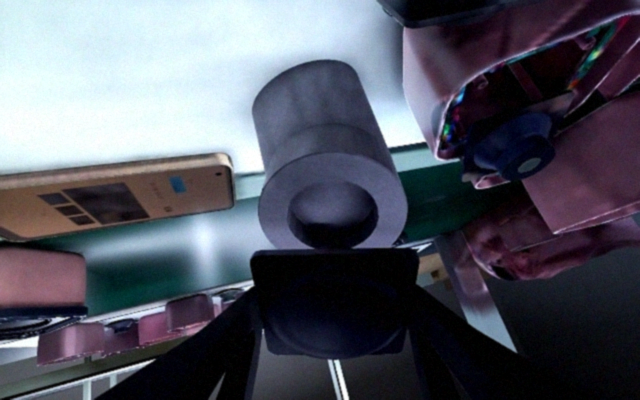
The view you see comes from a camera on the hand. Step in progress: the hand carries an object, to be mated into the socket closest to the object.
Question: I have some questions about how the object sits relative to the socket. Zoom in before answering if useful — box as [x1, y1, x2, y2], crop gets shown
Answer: [190, 140, 450, 400]
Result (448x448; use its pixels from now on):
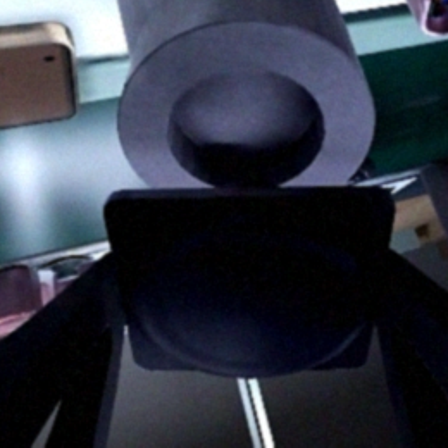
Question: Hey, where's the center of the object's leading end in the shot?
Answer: (247, 224)
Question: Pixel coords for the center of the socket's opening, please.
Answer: (245, 135)
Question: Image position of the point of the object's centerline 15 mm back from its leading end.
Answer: (248, 275)
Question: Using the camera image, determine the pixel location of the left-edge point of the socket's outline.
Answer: (166, 137)
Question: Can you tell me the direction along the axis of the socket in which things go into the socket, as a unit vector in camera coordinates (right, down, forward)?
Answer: [0.01, -0.59, 0.81]
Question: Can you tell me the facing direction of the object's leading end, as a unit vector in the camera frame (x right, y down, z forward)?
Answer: [0.02, -0.53, 0.85]
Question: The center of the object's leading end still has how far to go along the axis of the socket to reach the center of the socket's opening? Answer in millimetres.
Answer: 29 mm
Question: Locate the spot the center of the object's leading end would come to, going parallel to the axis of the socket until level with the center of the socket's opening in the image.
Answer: (245, 142)
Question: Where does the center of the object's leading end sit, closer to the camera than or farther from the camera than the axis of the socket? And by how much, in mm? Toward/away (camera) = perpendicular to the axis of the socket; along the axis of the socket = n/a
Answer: 3 mm farther
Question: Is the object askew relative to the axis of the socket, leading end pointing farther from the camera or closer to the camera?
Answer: farther
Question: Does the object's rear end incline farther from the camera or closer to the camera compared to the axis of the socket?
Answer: closer
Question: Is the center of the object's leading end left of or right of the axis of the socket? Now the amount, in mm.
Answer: 0 mm
